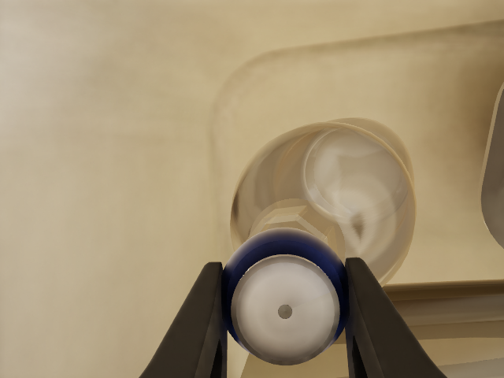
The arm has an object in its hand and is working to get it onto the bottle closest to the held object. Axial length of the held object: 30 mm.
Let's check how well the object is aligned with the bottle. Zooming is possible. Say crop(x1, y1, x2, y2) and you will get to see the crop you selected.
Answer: crop(120, 118, 380, 378)
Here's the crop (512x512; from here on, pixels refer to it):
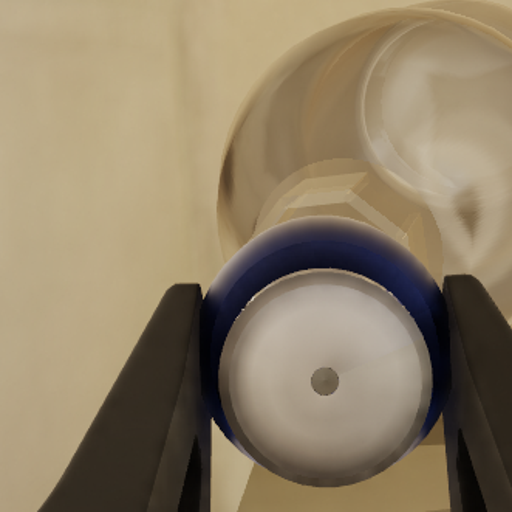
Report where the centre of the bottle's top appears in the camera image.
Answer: (327, 277)
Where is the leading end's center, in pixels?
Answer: (323, 333)
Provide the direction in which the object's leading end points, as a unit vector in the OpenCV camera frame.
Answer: [0.05, 0.04, 1.00]
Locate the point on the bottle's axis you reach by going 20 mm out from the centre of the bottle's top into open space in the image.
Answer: (286, 328)
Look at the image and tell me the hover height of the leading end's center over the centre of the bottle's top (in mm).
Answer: 4.0
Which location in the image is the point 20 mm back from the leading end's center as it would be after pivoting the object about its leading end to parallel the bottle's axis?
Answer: (280, 396)
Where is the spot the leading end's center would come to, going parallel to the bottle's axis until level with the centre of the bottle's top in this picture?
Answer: (330, 322)
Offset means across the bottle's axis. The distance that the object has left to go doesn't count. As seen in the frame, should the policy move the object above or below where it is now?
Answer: Above
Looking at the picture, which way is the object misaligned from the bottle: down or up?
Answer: Down
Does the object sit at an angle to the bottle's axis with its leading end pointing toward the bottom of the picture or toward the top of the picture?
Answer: Down
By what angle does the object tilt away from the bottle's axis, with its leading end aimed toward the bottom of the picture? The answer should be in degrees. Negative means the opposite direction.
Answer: 10
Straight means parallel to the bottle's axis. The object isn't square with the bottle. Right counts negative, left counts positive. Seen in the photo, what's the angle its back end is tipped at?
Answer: -12°
